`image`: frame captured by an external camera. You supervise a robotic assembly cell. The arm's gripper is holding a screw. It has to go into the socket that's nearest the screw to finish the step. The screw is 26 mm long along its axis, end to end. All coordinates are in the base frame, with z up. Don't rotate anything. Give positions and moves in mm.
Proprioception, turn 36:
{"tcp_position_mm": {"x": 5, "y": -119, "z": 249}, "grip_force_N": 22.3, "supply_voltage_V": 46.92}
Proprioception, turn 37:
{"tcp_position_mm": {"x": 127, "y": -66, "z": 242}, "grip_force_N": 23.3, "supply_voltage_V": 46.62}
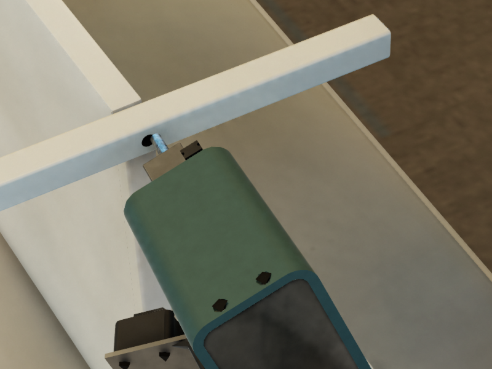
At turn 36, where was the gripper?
{"x": 5, "y": -119, "z": 249}
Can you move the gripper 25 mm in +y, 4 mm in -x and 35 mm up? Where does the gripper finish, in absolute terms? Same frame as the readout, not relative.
{"x": 123, "y": -41, "z": 277}
